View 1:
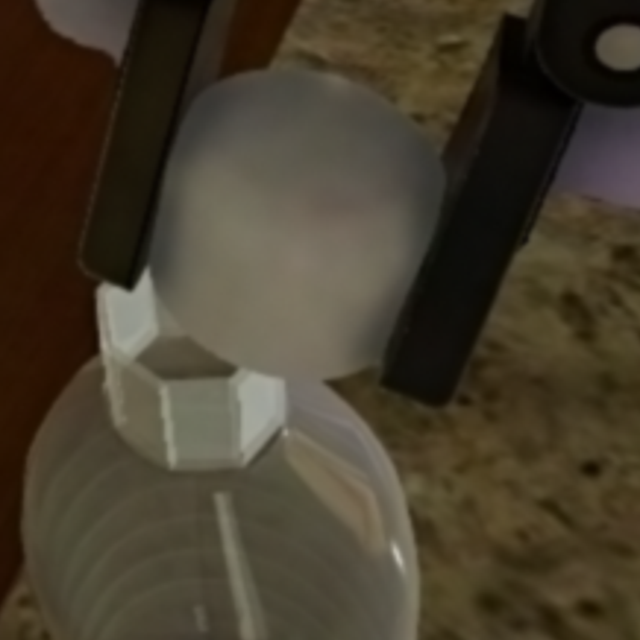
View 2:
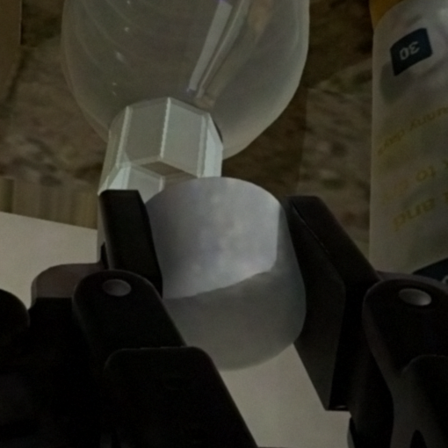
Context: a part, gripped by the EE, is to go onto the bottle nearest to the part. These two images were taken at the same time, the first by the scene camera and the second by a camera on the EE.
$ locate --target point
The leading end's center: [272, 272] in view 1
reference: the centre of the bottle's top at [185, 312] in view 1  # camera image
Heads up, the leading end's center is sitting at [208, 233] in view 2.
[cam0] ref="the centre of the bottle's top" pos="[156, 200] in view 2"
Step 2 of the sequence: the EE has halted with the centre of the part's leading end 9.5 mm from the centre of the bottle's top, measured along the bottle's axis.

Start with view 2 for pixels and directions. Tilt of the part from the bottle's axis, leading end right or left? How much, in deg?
11 deg left
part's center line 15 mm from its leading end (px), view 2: [219, 295]
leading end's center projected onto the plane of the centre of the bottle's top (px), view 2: [210, 198]
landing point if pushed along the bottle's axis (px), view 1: [273, 321]
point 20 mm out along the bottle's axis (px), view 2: [145, 277]
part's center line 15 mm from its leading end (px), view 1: [298, 189]
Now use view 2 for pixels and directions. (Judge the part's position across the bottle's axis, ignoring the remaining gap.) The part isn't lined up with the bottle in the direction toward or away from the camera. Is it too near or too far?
Too near
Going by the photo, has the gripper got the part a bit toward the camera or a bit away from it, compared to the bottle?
A bit toward the camera, 2.2 mm.
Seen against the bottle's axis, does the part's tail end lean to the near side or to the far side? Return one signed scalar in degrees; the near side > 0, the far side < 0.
2
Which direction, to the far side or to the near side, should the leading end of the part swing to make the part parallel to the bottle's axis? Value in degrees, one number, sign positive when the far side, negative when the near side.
-2
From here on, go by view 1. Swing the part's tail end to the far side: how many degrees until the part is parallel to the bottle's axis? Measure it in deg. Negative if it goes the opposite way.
1
